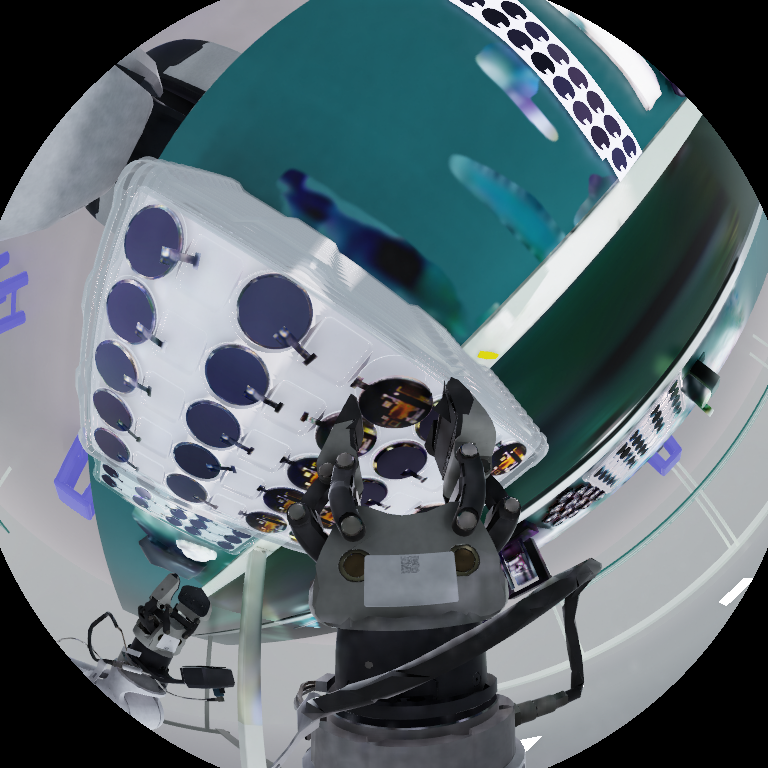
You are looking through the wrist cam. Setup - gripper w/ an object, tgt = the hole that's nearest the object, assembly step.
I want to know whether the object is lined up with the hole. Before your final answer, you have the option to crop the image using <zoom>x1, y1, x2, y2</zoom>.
<zoom>340, 320, 480, 460</zoom>
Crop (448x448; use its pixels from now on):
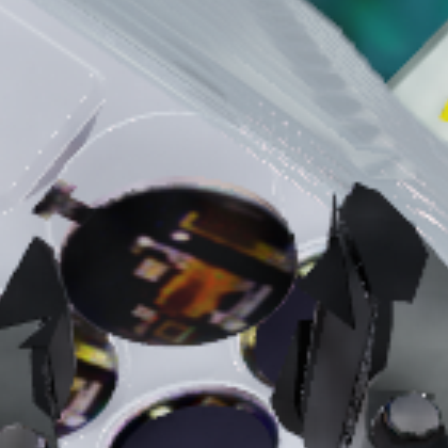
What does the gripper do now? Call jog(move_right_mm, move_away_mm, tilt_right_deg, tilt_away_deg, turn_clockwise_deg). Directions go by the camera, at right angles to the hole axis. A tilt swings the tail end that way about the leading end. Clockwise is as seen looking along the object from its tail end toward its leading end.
jog(0.0, 0.5, 10, -9, 0)
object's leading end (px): (177, 262)
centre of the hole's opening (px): (166, 222)
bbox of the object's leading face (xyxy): [58, 173, 296, 336]
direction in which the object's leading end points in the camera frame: [-0.01, -0.69, 0.72]
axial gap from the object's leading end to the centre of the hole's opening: 14.9 mm
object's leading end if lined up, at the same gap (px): (178, 264)
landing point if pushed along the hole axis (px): (165, 220)
